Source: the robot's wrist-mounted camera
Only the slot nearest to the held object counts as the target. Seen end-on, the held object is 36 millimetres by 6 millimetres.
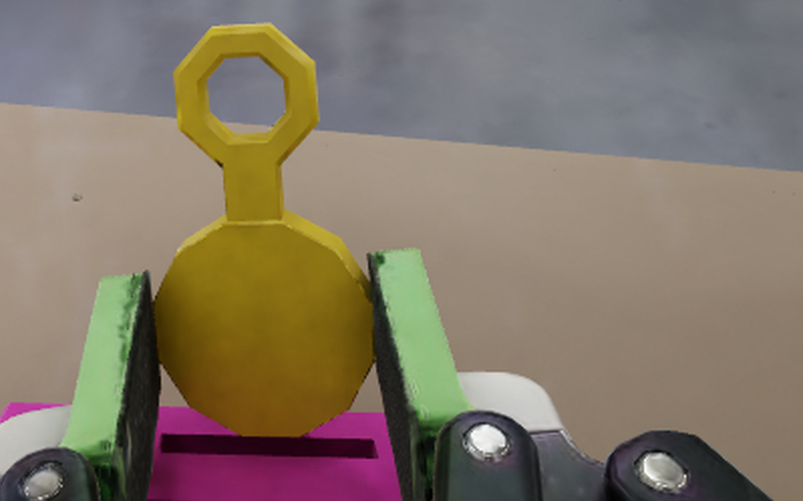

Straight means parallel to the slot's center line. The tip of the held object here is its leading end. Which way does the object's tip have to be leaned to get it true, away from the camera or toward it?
Toward
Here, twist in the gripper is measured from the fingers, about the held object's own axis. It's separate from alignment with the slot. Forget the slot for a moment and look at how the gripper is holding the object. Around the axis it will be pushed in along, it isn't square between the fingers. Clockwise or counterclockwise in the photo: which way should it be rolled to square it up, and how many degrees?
counterclockwise, 10 degrees
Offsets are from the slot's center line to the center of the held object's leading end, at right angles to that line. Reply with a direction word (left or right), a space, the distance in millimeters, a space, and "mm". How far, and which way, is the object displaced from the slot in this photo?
right 0.8 mm
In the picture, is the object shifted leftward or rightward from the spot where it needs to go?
It's shifted rightward.
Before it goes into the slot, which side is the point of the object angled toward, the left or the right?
It's angled toward the right.
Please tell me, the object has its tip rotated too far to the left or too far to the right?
Too far to the right.
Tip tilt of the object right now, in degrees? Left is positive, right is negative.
-7°
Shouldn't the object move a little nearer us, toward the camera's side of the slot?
No
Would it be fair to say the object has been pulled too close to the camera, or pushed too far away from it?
pulled
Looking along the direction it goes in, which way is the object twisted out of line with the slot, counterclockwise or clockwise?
It's twisted 11° clockwise out of line.
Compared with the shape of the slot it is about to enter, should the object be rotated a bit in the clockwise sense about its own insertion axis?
No
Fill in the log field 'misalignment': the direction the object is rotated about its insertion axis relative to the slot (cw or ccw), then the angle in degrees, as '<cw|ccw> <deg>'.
cw 11
